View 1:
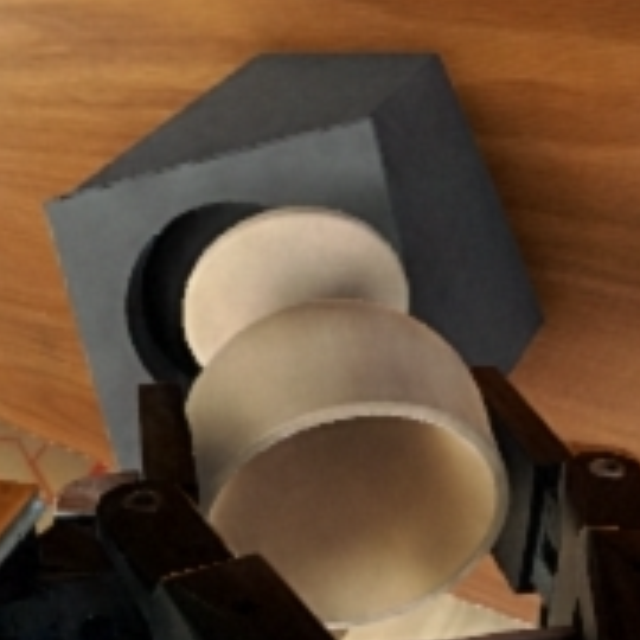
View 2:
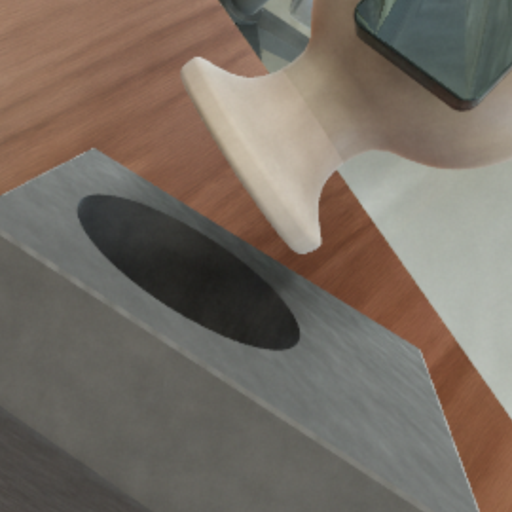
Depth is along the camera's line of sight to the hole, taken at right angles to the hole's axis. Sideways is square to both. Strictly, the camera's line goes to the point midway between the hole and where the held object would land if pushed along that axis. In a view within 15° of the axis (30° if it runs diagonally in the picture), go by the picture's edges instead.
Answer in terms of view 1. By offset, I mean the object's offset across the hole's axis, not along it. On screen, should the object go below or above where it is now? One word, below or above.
below
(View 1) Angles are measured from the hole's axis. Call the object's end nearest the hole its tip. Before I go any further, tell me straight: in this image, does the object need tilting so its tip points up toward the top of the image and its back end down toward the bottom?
No
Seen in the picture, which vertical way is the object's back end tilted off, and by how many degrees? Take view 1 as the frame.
Down, 23°
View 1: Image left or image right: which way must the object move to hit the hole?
Image left
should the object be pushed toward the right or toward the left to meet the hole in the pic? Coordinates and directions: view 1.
toward the left
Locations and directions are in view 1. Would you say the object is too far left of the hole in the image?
No
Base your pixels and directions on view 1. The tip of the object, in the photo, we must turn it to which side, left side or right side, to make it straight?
right
